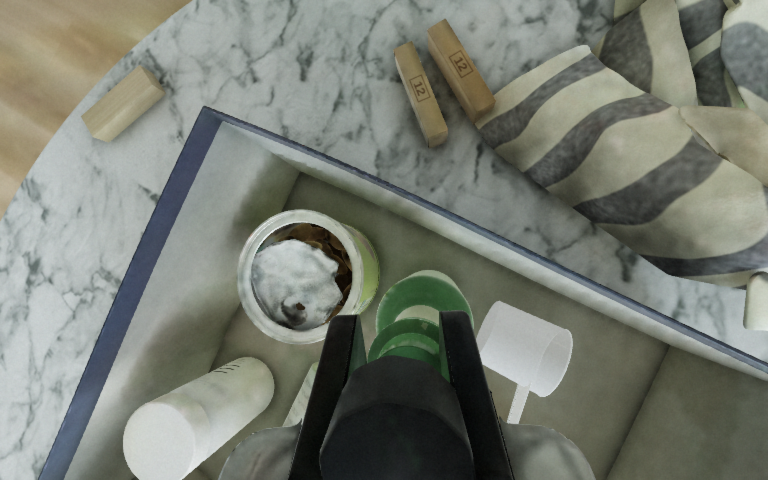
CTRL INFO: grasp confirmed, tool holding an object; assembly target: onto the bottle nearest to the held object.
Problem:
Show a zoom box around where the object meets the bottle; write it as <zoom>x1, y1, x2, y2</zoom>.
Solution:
<zoom>290, 190, 580, 480</zoom>
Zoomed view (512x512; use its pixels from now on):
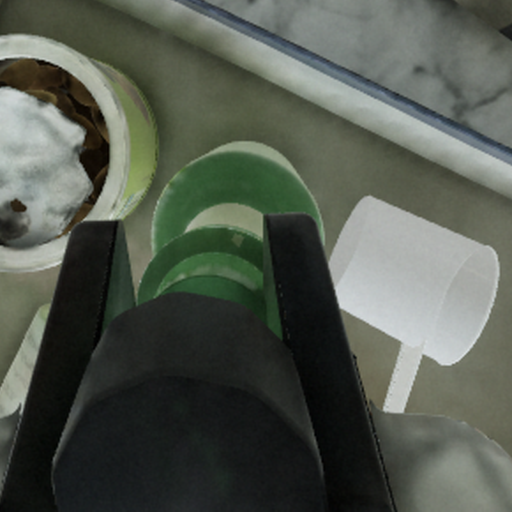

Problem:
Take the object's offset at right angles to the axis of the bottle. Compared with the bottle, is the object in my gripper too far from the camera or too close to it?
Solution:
It's too close to the camera.

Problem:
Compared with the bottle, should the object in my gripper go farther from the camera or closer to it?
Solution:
It should go farther from the camera.

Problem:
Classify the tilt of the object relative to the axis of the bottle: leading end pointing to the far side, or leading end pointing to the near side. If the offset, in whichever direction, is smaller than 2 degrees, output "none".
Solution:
near side

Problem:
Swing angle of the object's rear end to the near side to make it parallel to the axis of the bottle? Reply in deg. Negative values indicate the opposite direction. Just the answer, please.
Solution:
+8.5

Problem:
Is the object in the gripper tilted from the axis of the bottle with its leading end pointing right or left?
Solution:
left

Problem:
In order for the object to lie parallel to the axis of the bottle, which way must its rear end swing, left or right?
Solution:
left

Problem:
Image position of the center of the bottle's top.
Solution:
(209, 347)

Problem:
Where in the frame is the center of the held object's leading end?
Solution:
(192, 392)

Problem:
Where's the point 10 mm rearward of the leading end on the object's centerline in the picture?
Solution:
(187, 463)

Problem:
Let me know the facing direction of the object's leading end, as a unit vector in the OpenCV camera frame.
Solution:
[0.08, -0.11, 0.99]

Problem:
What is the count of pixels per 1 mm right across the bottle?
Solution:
7.2

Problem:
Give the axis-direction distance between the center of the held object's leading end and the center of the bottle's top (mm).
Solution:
22.0

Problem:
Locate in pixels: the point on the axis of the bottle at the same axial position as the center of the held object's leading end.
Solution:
(190, 425)

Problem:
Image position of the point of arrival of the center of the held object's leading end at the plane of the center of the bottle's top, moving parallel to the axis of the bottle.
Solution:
(211, 323)
